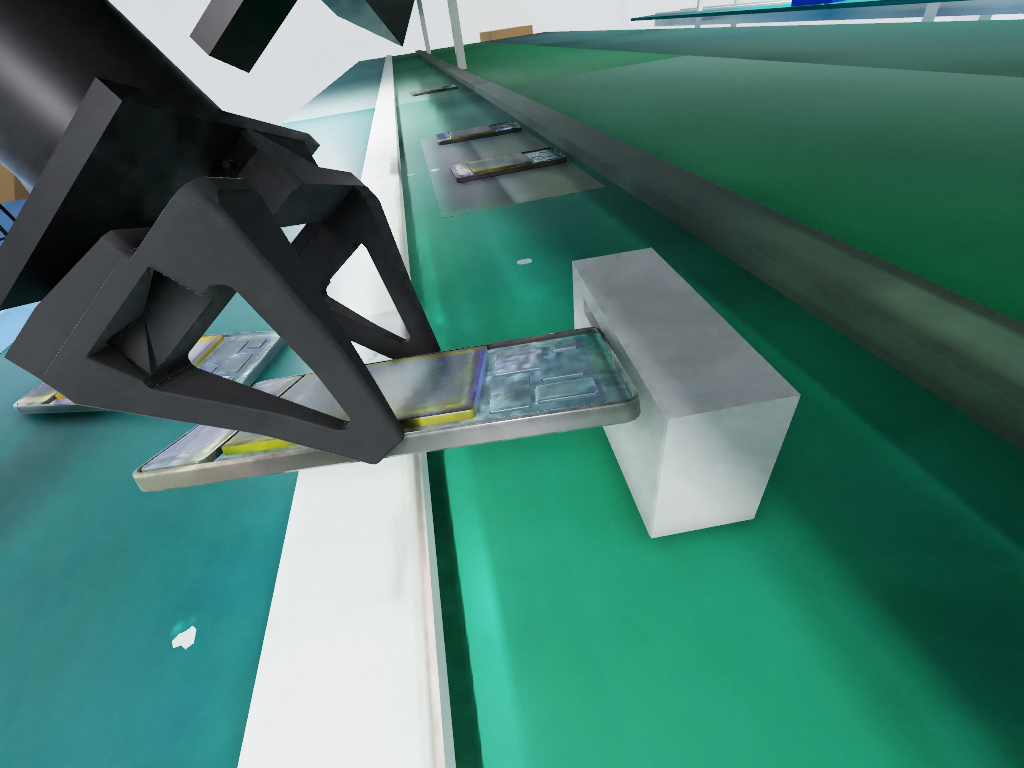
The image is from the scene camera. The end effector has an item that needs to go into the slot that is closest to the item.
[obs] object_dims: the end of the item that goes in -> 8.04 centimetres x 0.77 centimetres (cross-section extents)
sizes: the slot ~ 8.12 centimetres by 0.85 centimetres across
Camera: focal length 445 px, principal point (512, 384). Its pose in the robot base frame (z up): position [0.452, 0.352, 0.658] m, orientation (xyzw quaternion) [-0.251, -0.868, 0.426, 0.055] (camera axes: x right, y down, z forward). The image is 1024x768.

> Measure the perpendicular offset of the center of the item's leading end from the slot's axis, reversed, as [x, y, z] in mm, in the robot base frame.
[-10.8, -27.7, -13.7]

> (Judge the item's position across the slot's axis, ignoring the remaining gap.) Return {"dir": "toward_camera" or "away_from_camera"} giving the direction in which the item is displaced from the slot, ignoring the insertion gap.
{"dir": "toward_camera"}

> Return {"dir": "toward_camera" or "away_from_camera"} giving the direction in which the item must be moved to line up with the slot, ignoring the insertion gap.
{"dir": "away_from_camera"}

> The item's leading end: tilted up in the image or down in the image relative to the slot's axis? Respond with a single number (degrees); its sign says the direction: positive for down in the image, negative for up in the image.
1

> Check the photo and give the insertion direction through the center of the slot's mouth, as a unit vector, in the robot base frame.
[-0.93, 0.36, 0.00]

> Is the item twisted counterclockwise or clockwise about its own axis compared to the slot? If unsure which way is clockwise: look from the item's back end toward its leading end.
counterclockwise

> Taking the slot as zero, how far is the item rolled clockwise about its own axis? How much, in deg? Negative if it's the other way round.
-16

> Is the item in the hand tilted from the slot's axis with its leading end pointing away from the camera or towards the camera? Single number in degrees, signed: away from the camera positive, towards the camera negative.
-6

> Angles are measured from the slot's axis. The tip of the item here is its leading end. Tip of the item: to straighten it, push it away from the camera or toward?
Away

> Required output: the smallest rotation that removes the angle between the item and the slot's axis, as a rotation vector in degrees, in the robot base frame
[-1, -3, 6]

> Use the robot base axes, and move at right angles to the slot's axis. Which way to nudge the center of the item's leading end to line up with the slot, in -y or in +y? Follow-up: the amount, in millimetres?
27.7 mm -y
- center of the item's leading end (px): (617, 363)
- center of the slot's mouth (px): (606, 347)
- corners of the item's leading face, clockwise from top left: (599, 326), (642, 396), (643, 419), (601, 342)
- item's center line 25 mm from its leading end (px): (551, 373)
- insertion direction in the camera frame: [0.98, -0.18, 0.03]
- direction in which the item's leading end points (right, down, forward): [0.99, -0.15, -0.08]
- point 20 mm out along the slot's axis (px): (563, 355)
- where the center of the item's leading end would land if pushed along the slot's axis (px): (631, 361)
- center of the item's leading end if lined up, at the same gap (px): (595, 349)
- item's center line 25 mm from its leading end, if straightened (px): (552, 375)
